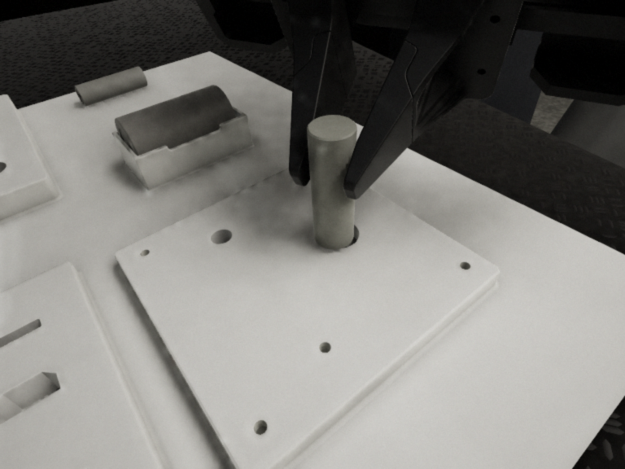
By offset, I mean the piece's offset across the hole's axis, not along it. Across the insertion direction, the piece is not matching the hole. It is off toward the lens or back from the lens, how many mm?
Toward the lens, 2.9 mm.

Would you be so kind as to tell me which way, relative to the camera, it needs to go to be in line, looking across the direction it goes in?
Away from the camera

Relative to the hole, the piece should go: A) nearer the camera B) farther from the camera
B

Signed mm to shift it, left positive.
-1.8 mm
